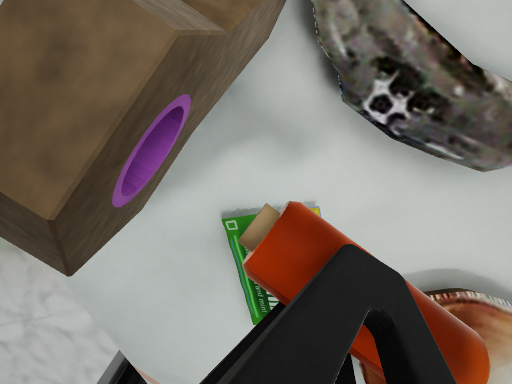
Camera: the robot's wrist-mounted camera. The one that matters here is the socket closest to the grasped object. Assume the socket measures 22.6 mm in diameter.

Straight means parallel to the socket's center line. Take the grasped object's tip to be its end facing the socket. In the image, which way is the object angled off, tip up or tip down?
Tip up

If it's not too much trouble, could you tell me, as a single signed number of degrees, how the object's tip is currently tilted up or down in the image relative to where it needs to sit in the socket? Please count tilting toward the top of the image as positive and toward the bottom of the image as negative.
+4°

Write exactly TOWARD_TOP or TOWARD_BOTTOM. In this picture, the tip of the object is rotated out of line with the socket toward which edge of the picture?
TOWARD_TOP

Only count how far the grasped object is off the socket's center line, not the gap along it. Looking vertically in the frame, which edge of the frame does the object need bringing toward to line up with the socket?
The top edge

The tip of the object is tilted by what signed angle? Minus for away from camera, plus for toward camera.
-5°

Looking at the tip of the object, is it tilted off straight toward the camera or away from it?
Away

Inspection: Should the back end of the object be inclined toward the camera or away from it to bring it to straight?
The back end should be inclined 5° away from the camera.

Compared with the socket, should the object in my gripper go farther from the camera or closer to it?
It should go closer to the camera.

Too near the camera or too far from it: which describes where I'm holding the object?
Too far from it.
